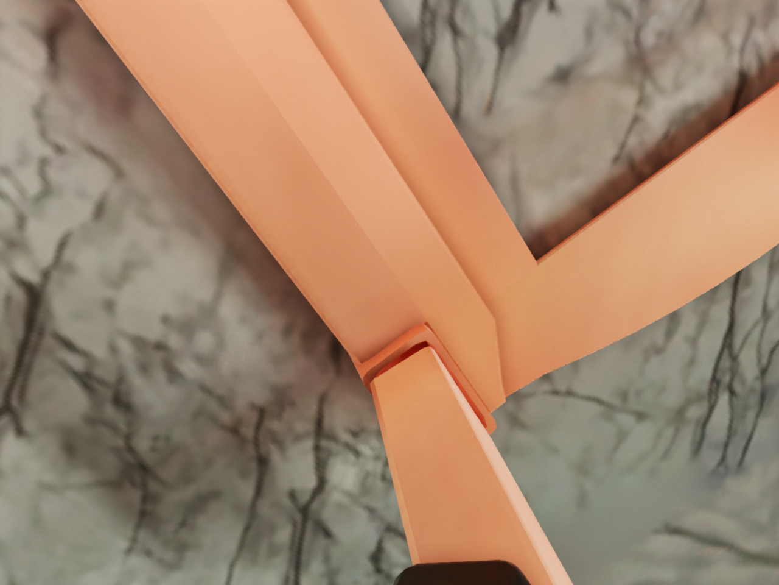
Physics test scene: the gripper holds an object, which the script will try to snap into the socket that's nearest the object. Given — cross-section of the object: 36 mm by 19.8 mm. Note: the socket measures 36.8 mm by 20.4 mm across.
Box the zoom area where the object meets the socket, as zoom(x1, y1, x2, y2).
zoom(240, 170, 610, 540)
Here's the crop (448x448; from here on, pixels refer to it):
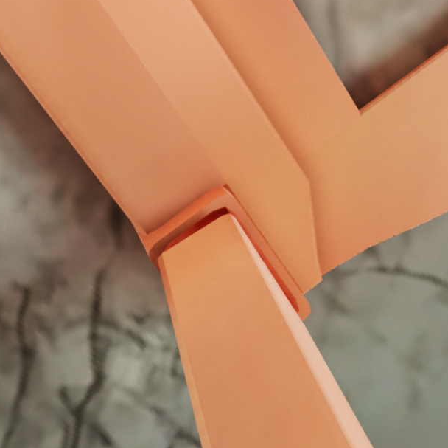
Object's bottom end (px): (233, 296)
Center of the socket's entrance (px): (232, 282)
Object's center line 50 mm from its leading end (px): (288, 427)
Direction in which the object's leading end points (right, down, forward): [-0.12, -0.27, 0.96]
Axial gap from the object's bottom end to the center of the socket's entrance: 9.0 mm
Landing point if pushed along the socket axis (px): (222, 279)
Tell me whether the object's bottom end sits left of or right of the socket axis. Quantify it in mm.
Left, 2.6 mm
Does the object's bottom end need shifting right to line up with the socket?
Yes
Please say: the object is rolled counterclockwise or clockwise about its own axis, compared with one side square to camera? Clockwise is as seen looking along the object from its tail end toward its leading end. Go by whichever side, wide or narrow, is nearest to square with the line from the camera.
Counterclockwise
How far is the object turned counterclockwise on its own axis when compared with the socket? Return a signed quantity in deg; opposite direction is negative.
-2
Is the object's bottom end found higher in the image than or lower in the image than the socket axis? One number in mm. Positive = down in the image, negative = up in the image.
-1.1
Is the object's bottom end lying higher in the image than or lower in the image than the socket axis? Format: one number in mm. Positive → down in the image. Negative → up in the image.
-1.1
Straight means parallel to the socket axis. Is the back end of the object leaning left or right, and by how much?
Left, 7°
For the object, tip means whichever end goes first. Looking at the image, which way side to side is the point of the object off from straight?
Right
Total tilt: 7°
